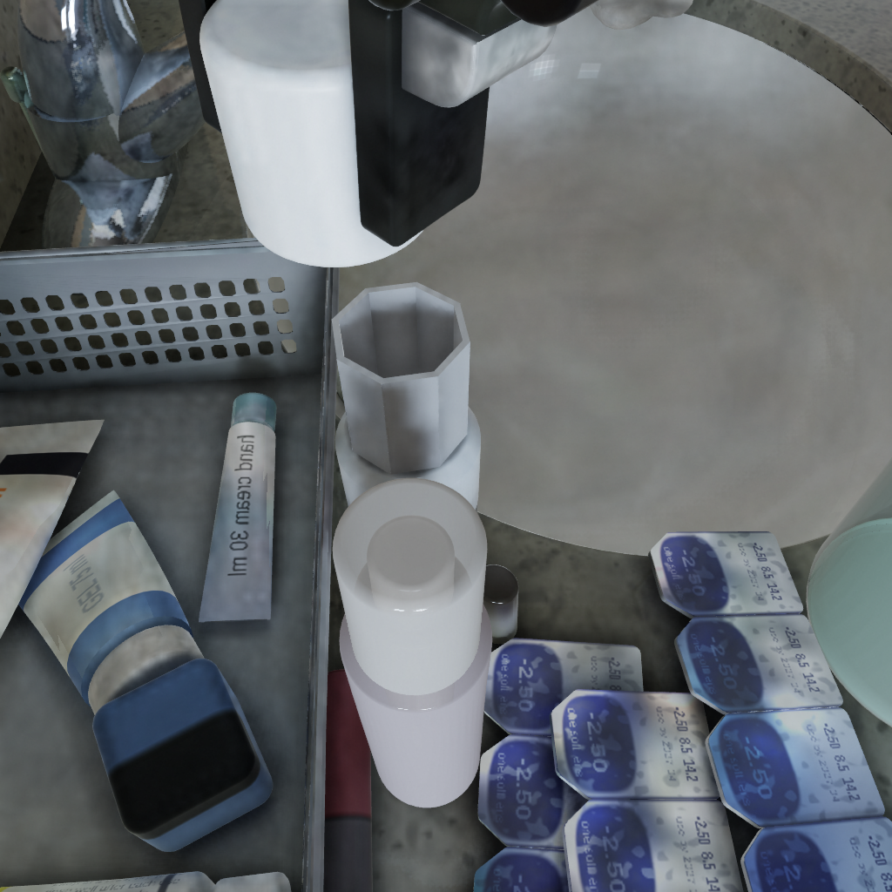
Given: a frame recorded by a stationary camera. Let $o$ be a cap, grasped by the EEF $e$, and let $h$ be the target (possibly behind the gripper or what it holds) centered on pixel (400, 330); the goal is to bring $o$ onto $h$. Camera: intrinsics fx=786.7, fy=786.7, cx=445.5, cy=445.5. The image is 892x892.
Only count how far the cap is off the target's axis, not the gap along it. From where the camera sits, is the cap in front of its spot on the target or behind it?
behind

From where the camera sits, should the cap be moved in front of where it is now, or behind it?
in front

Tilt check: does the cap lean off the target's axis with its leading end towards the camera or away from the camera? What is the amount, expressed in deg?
1° away

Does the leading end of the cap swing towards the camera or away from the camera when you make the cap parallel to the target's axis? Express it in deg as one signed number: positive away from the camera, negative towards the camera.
-1
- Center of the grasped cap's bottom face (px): [340, 206]
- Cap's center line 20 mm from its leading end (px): [327, 105]
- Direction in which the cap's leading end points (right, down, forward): [0.00, 0.56, 0.83]
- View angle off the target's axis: 44°
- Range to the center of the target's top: 16.2 cm
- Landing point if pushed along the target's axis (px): [354, 310]
